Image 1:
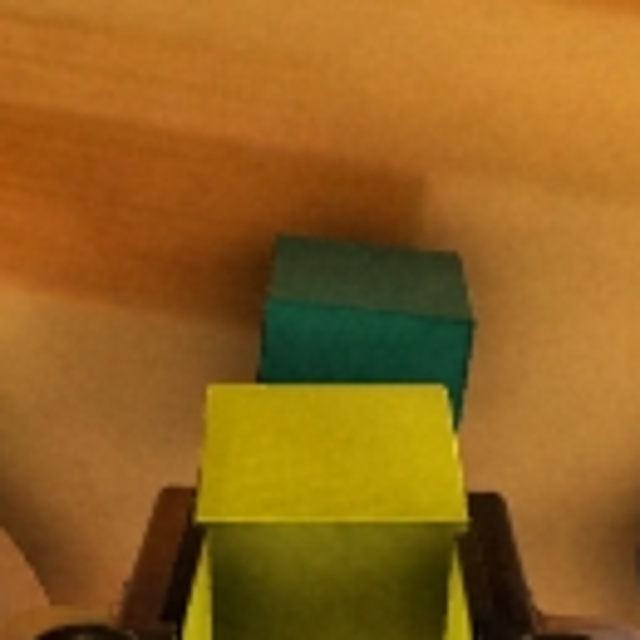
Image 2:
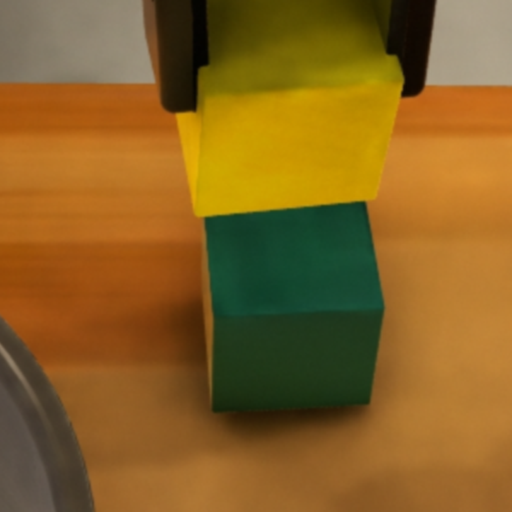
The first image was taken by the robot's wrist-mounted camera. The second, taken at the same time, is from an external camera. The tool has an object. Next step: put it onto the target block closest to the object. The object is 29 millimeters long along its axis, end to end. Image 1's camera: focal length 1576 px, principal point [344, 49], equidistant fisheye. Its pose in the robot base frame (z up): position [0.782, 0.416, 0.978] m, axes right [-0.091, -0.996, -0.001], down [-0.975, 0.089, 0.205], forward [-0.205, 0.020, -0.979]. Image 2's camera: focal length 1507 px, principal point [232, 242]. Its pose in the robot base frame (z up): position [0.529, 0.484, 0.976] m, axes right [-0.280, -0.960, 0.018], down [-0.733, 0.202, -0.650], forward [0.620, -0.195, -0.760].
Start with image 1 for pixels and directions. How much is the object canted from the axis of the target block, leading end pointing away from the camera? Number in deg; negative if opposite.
-6
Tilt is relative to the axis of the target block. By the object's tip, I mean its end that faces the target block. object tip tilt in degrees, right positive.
-2
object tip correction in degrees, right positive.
2
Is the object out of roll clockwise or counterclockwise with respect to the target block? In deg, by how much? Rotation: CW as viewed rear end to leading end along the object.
counterclockwise, 5°
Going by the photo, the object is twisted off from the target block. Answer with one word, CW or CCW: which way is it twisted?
CCW
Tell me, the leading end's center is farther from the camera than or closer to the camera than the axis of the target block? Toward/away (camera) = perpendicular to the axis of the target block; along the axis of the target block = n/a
closer
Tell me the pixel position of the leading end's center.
[325, 481]
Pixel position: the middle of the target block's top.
[359, 406]
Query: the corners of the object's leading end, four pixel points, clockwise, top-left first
[207, 381], [447, 383], [435, 571], [211, 570]
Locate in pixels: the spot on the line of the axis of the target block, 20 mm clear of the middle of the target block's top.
[360, 470]
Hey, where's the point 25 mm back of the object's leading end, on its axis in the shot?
[328, 604]
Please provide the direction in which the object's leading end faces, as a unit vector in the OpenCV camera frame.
[-0.03, -0.31, 0.95]
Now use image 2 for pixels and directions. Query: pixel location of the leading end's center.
[270, 138]
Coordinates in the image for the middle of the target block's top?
[291, 246]
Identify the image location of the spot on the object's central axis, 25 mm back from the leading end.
[284, 32]
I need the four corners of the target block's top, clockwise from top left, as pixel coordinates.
[201, 187], [363, 180], [386, 309], [212, 317]
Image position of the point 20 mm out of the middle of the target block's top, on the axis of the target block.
[296, 167]
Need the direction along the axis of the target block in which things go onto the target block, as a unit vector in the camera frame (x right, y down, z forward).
[-0.02, 0.65, 0.76]
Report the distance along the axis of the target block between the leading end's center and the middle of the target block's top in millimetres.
26 mm
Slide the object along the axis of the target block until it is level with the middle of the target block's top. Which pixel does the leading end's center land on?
[264, 242]
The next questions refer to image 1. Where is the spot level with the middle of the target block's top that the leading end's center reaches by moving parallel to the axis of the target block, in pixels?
[327, 396]
